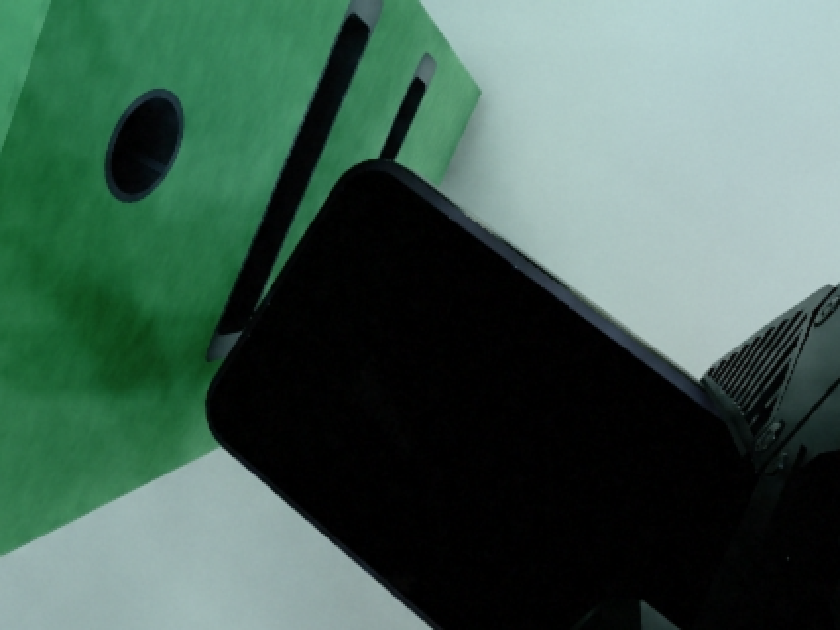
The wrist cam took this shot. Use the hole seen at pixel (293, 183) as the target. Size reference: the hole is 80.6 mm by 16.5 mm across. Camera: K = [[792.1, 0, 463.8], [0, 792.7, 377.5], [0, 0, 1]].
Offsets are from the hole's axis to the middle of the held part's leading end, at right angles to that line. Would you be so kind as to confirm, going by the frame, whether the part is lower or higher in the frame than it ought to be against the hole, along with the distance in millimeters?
Lower, 22.6 mm
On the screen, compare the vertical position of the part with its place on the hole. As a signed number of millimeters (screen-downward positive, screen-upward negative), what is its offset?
+22.6 mm
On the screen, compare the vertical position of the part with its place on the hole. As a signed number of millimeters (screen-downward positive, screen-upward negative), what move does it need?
-22.6 mm
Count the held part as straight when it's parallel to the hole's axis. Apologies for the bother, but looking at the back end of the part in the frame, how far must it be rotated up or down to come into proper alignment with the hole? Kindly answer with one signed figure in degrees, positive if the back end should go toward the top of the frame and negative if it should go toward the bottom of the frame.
+10.5°
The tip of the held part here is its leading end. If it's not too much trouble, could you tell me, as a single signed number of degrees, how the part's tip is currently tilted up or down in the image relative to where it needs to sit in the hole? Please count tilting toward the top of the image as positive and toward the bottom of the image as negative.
+10.5°
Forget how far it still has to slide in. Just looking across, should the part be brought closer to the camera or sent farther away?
farther away
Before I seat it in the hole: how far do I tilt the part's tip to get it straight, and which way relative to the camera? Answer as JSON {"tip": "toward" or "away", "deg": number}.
{"tip": "toward", "deg": 6.1}
